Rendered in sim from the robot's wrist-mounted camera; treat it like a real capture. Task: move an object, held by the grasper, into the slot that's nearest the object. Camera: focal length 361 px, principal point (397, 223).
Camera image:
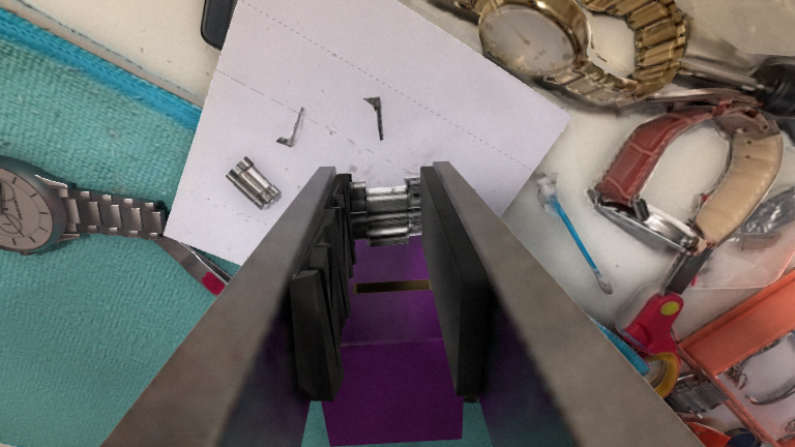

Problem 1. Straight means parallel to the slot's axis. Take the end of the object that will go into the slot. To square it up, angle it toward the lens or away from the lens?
Away from the lens
